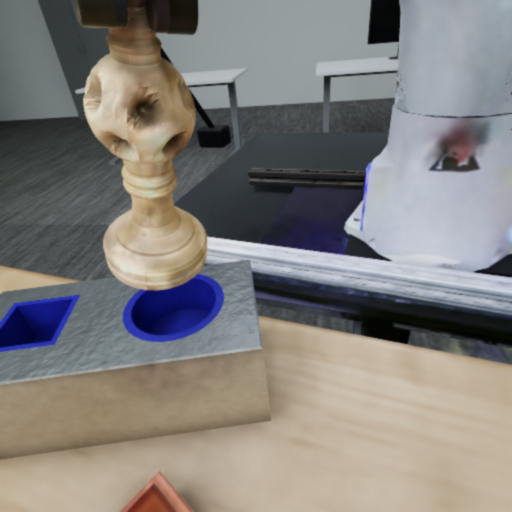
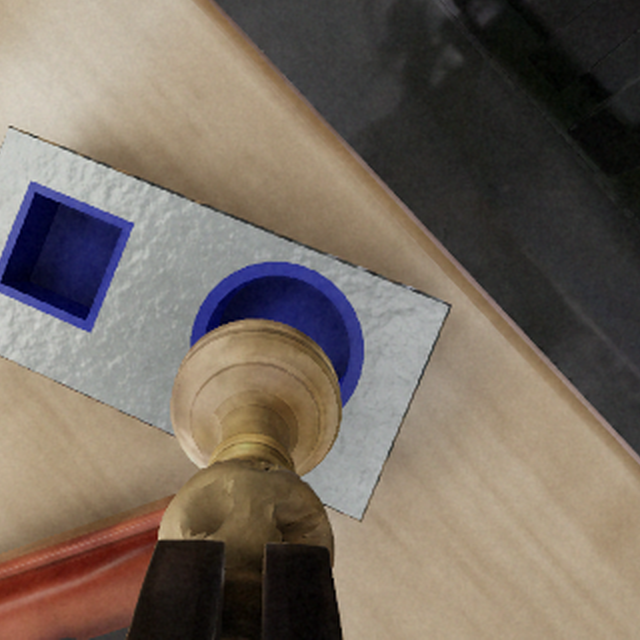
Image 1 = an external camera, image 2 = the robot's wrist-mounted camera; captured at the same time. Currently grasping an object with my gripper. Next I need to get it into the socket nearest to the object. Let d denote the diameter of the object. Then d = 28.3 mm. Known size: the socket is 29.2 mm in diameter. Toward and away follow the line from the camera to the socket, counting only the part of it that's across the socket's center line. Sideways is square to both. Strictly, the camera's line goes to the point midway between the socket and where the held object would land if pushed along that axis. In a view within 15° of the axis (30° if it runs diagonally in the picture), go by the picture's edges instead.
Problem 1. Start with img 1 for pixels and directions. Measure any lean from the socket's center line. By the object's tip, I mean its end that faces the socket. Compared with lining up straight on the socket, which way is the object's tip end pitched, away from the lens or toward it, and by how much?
Away from the lens, 16°
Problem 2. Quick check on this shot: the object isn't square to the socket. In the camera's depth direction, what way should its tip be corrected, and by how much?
Toward the camera, 16°
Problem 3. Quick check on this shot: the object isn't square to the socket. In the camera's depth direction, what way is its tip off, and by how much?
Away from the camera, 16°
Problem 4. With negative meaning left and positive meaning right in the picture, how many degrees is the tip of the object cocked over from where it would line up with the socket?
-7°
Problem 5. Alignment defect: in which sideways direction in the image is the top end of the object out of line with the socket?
Right
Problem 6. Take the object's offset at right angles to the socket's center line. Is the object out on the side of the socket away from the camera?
No
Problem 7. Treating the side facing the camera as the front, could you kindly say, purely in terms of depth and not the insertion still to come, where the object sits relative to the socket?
In front of it
